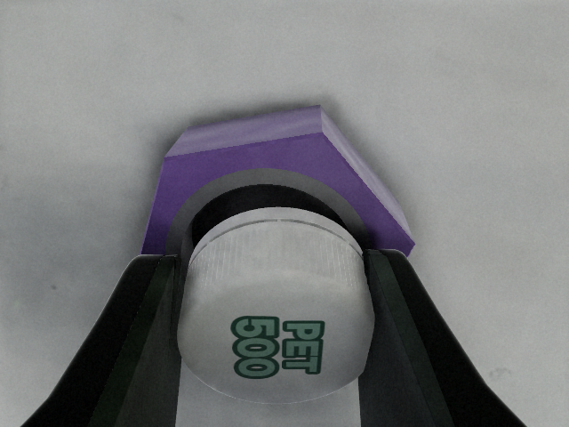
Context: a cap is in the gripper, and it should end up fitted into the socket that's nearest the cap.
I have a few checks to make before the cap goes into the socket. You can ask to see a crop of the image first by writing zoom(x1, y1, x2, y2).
zoom(90, 117, 400, 427)
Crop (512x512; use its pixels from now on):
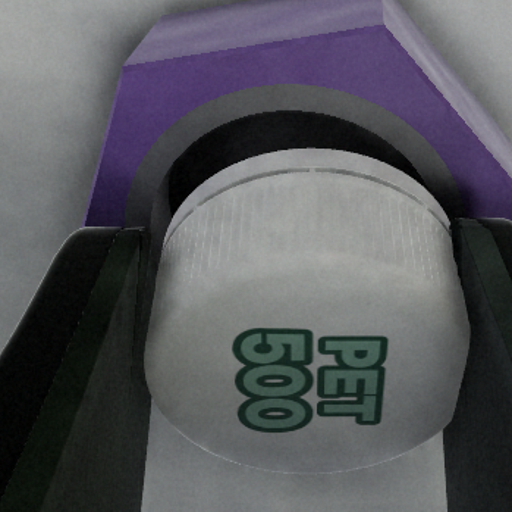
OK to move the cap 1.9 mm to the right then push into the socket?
Not yet. That move goes the wrong way. Swing the cap's rear end 5° to the left and 9° nearer to the camera, pivoting on its leading end. Shift the cap 1.9 mm to the left. Then push it straight in.
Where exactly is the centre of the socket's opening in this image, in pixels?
(294, 244)
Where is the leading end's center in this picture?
(310, 267)
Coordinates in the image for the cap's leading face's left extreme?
(162, 258)
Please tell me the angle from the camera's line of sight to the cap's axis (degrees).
44
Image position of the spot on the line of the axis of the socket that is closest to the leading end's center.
(291, 264)
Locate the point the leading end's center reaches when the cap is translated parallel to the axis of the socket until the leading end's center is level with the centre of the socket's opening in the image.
(312, 247)
